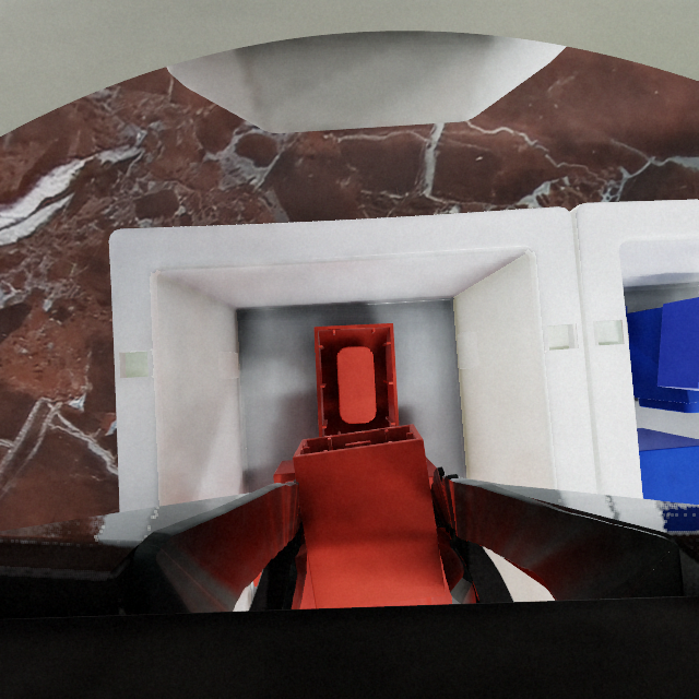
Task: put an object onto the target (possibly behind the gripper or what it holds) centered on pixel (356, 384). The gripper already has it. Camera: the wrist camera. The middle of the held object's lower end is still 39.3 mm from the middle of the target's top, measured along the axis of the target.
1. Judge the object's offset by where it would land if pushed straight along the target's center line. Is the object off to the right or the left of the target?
It's off to the right.

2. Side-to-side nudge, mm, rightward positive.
-1.1 mm

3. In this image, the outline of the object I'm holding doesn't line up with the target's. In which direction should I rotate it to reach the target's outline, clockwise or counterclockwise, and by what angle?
Clockwise, 6°.

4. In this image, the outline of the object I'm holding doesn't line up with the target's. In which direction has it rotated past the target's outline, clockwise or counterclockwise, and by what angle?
Counterclockwise, 6°.

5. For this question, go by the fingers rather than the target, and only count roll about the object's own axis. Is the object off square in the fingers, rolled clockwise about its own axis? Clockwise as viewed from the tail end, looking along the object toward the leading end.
no

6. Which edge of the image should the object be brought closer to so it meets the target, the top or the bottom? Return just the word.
top

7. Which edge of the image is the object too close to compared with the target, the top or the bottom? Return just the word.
bottom

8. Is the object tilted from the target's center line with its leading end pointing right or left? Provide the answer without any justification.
right

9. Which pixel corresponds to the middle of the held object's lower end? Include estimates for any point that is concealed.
(367, 497)

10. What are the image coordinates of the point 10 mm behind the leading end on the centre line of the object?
(368, 515)

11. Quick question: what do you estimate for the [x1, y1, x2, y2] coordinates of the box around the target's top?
[313, 322, 400, 448]

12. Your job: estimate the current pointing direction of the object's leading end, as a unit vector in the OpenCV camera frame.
[0.03, -0.03, 1.00]

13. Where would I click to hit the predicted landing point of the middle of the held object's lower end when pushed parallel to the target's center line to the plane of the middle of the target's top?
(359, 461)

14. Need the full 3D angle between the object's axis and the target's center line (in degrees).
5
